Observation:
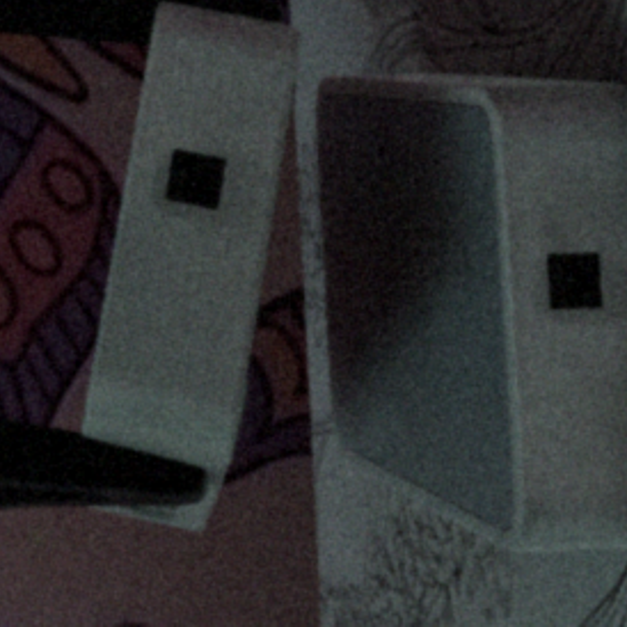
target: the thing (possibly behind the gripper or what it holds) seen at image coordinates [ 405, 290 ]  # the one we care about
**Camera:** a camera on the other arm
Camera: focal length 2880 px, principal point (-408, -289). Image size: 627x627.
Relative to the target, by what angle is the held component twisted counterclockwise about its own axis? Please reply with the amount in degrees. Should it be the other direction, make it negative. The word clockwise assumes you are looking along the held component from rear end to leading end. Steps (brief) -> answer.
Across its leading end, its midline runs from (220, 502) to (285, 100)
Matched to the target, that would run from (218, 502) to (288, 93)
So it's rolled about 15° counterclockwise
=> +15

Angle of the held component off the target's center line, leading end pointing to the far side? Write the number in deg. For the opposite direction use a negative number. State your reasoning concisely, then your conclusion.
If it were straight, the held component would be seen about 76° from end-on
It's seen about 88° from end-on
Its rear end leans 88 - 76 = 12° to the far side, so its leading end points to the near side
=> -12

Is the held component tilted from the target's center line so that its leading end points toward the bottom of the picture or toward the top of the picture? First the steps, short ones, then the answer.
Leading end at (253, 296)
20 mm back along its center line: (129, 270)
If it were straight, that would be at (130, 300)
The difference has a component of 29.6 px toward the top of the picture
At about 6.28 px/mm, that's 29.6 / 6.28 = 4.7 mm
Its rear end leans asin(4.7 / 20) = 14° that way, so its leading end points toward the bottom of the picture
=> Down

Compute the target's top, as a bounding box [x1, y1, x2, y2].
[311, 72, 524, 565]

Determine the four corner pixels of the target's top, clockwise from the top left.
(311, 72), (496, 85), (524, 565), (331, 458)

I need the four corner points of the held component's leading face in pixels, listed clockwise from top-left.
(309, 17), (238, 460), (205, 537), (266, 168)

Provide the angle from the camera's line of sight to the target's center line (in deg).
74 degrees

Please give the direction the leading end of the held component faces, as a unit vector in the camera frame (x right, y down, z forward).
[0.96, 0.17, -0.22]

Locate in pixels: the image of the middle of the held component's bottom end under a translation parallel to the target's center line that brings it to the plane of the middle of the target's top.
(398, 292)

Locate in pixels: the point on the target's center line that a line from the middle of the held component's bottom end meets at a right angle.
(260, 294)

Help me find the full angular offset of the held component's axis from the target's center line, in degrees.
18 degrees
